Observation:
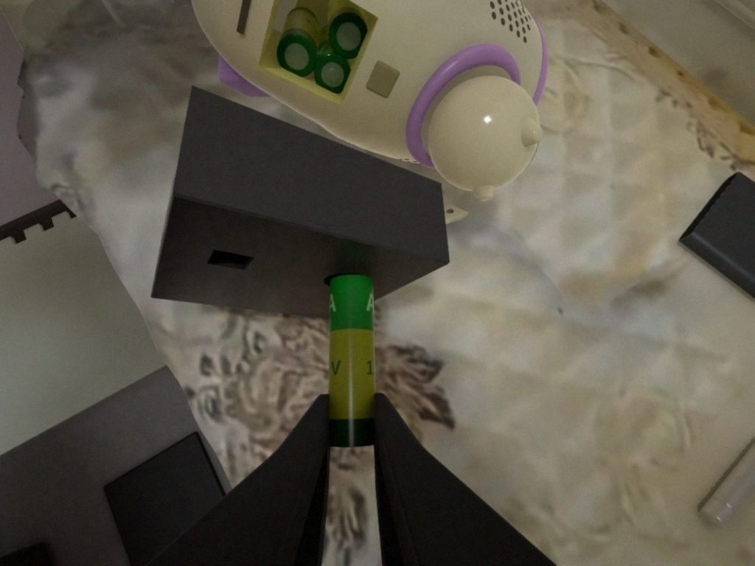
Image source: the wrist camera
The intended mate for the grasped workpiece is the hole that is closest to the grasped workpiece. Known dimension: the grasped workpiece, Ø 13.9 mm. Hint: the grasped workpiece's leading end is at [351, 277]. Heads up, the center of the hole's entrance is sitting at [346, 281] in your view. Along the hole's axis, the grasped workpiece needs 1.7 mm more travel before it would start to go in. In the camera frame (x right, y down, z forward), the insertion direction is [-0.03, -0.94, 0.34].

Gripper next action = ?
Move the grasped workpiece 1.9 mm left and 8.2 mm away from the camera. Then guide it straight in.

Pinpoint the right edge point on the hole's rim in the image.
[368, 281]

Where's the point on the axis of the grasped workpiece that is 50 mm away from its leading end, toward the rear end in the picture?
[352, 443]

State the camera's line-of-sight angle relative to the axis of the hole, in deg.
70°

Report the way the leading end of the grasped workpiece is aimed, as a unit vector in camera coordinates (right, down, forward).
[-0.02, -0.95, 0.31]

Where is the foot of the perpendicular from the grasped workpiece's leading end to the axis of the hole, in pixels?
[346, 286]

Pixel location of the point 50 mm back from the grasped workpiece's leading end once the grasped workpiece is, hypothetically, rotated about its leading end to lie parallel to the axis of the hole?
[353, 443]
